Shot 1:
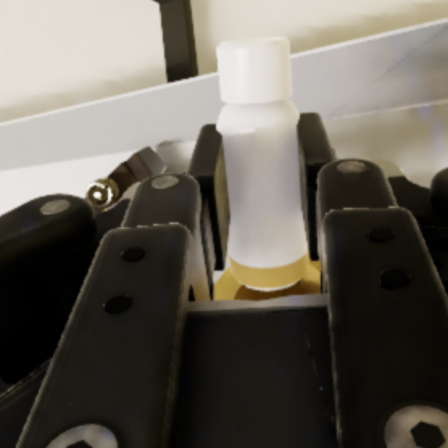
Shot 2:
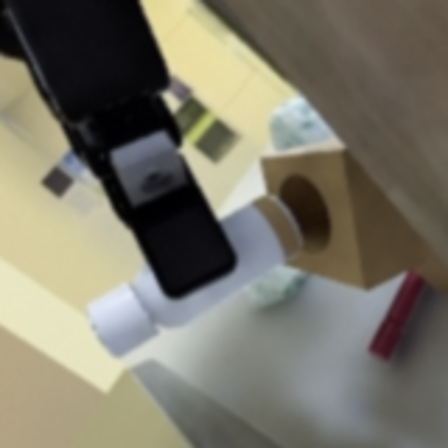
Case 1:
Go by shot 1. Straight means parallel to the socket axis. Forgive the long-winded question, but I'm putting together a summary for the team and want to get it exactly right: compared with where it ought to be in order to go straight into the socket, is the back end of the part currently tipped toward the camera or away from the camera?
Away
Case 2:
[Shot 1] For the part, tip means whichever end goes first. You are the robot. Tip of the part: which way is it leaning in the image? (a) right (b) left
b
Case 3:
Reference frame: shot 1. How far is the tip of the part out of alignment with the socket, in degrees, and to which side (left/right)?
16 degrees, left
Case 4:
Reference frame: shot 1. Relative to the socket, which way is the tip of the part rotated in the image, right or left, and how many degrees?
Left, 16 degrees
